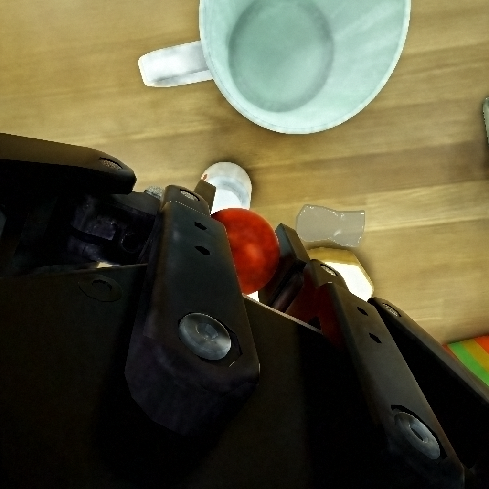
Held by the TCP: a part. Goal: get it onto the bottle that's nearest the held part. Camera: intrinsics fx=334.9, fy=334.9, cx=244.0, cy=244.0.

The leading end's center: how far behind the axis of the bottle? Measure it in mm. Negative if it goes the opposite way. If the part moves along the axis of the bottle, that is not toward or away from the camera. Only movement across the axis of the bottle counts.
-6

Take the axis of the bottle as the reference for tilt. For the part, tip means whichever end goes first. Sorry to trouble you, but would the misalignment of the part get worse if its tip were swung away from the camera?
Yes

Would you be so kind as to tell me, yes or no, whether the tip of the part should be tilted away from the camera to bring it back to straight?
No
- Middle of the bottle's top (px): (221, 209)
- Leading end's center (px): (234, 250)
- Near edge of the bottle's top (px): (223, 188)
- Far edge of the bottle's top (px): (218, 229)
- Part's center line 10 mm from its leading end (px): (235, 260)
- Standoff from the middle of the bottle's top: 65 mm
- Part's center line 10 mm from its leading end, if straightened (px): (234, 263)
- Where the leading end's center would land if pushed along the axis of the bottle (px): (237, 201)
